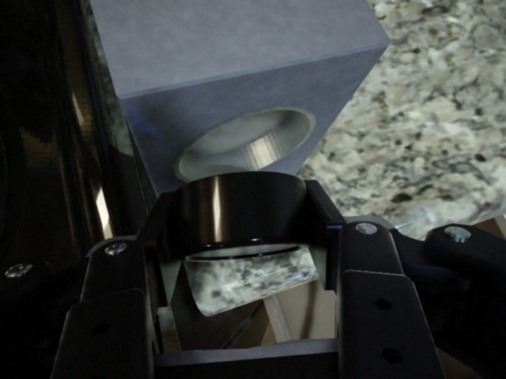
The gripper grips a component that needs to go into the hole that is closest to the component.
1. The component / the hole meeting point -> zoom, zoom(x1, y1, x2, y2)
zoom(120, 30, 430, 340)
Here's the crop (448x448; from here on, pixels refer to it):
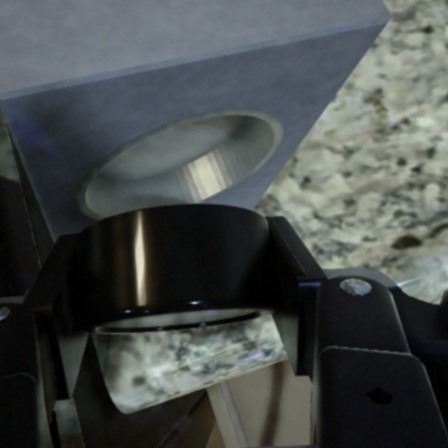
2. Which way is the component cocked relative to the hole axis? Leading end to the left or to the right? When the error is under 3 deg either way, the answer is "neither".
right
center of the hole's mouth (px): x=182, y=174
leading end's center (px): x=173, y=235
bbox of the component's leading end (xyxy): [77, 202, 267, 258]
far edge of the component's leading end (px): x=183, y=256
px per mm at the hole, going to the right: 3.9
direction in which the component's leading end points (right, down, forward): [-0.10, -0.95, 0.28]
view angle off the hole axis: 67 deg
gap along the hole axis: 14.4 mm
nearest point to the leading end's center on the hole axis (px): x=202, y=225
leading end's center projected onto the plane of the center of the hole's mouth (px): x=154, y=184
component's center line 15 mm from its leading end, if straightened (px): x=195, y=292
